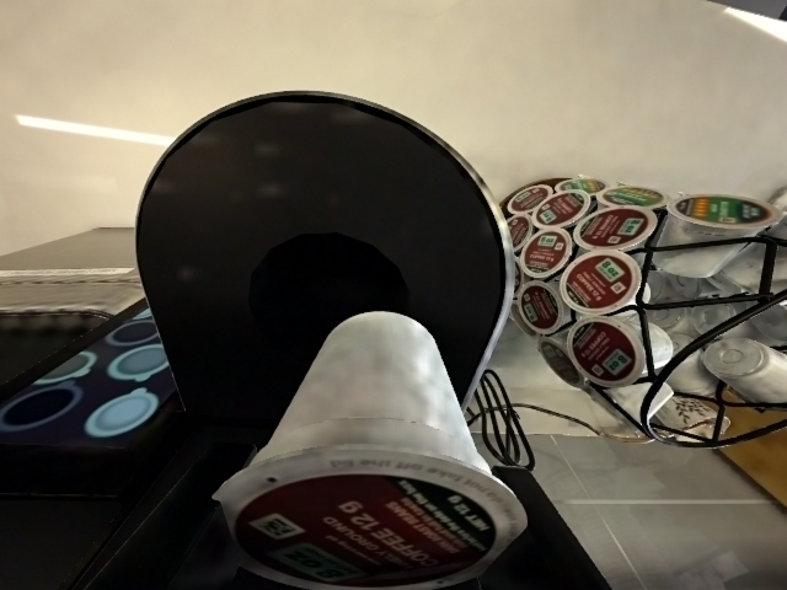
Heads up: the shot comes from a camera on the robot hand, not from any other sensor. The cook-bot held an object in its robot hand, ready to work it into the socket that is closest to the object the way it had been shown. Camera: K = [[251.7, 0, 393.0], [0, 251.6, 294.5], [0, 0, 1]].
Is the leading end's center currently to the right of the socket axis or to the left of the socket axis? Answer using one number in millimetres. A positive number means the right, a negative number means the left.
17.7

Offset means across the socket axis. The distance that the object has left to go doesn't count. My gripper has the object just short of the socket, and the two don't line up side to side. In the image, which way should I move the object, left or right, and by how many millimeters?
Left, 17.7 mm

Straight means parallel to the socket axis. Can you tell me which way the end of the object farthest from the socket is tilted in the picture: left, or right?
Left

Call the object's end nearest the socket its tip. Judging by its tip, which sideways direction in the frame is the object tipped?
Right

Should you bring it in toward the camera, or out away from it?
In toward the camera

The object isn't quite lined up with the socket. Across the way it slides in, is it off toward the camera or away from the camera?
away
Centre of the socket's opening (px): [332, 310]
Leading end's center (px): [380, 355]
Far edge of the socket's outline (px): [328, 368]
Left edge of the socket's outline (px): [247, 300]
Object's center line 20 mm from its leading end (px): [376, 409]
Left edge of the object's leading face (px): [324, 348]
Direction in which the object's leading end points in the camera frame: [0.00, -0.46, 0.89]
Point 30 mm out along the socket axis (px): [313, 376]
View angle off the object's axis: 41°
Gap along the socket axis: 14.5 mm
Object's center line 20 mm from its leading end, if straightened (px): [381, 411]
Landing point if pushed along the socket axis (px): [380, 328]
